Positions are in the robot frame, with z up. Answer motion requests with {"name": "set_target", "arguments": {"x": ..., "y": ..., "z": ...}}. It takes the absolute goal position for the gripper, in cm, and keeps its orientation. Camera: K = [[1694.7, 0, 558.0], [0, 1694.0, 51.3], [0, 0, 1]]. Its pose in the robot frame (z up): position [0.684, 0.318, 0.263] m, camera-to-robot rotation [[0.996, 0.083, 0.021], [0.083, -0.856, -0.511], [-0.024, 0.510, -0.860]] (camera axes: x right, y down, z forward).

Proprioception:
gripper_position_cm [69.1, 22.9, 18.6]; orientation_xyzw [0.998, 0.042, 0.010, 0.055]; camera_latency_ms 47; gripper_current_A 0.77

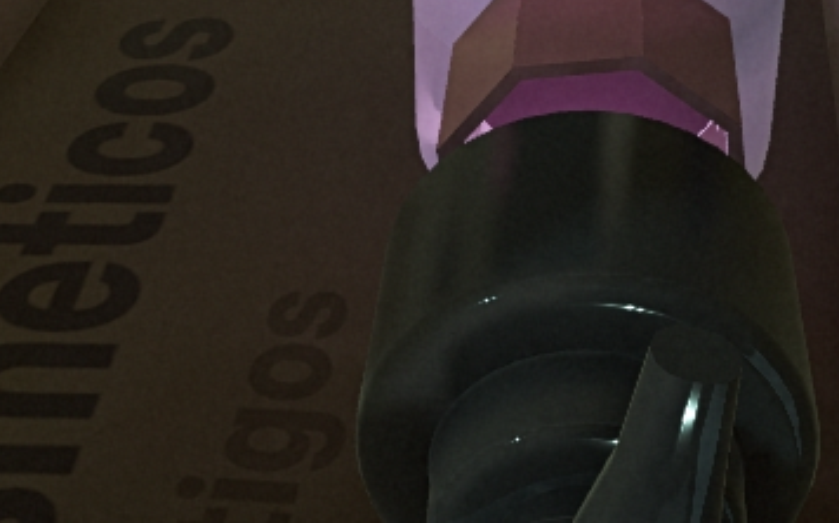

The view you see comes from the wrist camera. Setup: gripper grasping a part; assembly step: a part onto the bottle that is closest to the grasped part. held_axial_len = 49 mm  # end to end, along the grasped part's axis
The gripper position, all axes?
[69.1, 22.9, 18.6]
